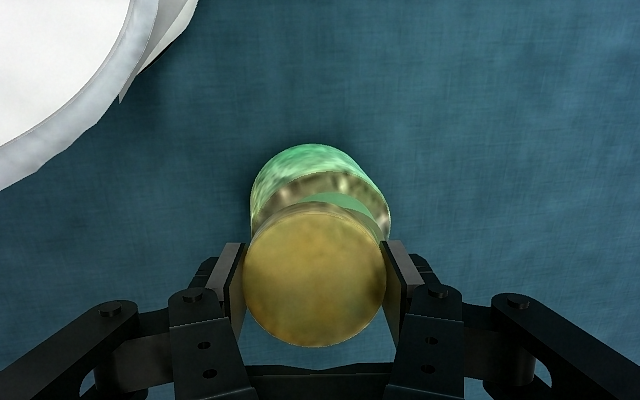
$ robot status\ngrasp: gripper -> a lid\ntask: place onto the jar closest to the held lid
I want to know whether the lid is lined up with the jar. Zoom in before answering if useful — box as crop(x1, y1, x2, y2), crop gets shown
crop(170, 90, 480, 400)
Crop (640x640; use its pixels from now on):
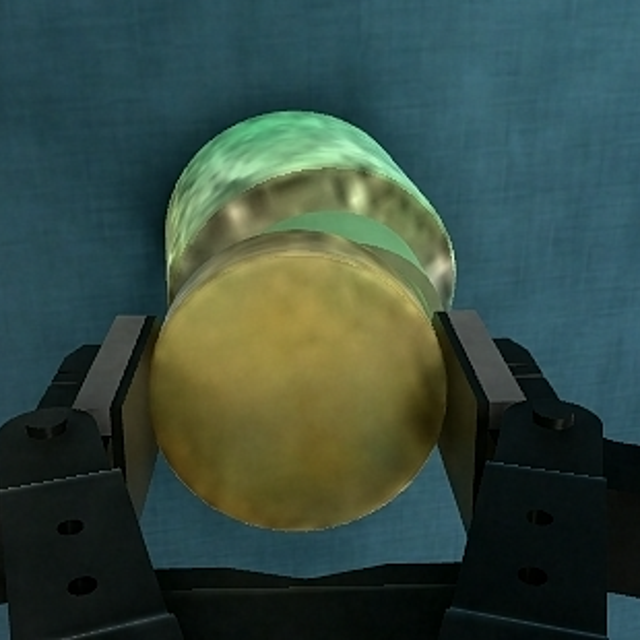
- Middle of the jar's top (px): (334, 345)
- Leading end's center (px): (296, 363)
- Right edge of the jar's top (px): (443, 307)
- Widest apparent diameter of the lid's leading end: 276 px
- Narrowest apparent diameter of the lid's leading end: 257 px
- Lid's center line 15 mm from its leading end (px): (297, 399)
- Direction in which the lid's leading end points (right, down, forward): [-0.02, -0.24, 0.97]
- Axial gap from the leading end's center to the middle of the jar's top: 9.0 mm
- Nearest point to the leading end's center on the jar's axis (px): (345, 374)
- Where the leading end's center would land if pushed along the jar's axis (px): (288, 335)
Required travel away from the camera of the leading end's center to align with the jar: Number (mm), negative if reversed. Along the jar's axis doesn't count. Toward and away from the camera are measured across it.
5.6
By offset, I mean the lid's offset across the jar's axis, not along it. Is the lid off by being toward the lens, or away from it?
Toward the lens, 5.6 mm.
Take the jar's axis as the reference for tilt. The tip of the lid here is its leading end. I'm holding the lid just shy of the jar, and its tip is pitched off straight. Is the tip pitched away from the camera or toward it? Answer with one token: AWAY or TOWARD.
AWAY
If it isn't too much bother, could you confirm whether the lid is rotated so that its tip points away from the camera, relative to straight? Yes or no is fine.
Yes
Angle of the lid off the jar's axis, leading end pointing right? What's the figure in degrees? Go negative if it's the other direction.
5
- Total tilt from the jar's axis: 16°
